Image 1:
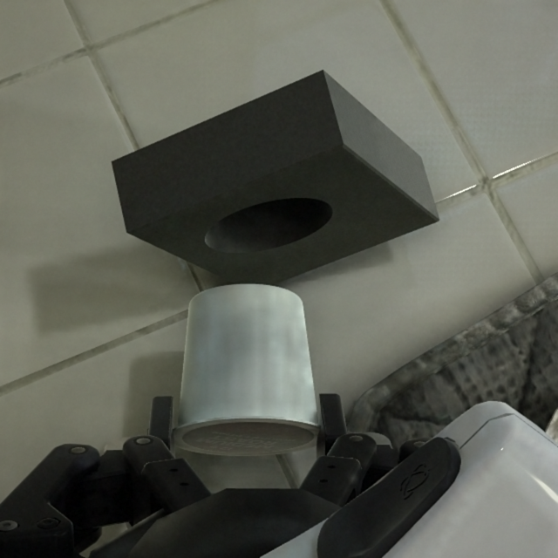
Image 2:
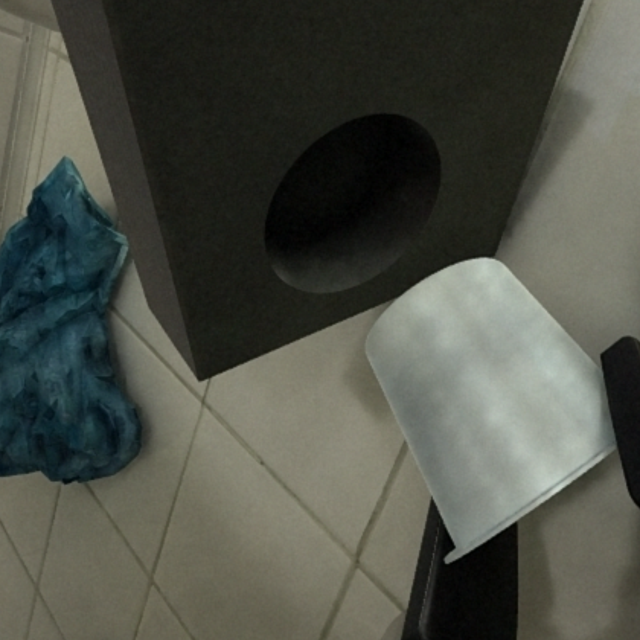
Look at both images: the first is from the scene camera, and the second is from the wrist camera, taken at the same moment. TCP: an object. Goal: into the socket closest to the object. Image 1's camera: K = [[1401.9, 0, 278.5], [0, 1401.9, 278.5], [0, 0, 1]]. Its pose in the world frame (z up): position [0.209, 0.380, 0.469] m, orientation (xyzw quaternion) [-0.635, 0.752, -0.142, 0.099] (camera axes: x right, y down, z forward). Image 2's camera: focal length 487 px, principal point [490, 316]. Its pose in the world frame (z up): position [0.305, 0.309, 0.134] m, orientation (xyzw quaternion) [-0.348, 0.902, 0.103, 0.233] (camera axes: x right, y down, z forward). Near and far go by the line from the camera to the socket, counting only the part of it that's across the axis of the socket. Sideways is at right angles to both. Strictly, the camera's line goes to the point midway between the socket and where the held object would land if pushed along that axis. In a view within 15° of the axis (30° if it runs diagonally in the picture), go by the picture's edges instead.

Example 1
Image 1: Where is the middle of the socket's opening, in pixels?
[269, 226]

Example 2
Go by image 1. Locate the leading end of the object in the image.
[245, 301]

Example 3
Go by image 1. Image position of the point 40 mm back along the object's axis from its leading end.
[247, 423]

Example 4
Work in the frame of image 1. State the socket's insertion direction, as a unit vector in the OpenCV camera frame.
[-0.23, -0.92, 0.32]

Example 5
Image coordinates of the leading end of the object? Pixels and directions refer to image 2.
[435, 309]

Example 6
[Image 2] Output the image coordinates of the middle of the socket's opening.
[362, 212]

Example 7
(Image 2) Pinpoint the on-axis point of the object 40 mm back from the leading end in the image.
[539, 464]

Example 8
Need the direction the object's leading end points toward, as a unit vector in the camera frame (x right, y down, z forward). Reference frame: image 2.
[-0.55, -0.78, 0.30]

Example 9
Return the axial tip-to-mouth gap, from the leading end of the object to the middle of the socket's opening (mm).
17 mm

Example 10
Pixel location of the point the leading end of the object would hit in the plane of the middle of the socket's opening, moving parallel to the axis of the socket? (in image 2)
[389, 263]

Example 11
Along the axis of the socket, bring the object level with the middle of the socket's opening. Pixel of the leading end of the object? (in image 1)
[233, 251]

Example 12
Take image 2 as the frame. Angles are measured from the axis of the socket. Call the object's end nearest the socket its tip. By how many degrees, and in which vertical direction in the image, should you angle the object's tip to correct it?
11° down

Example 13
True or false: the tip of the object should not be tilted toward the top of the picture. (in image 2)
True

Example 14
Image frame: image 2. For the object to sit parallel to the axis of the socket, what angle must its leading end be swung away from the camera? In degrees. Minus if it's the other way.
5

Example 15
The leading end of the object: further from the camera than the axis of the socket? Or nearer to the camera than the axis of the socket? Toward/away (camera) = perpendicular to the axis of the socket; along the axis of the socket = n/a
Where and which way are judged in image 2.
Further

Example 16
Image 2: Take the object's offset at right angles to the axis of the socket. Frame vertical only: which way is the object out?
Toward the bottom
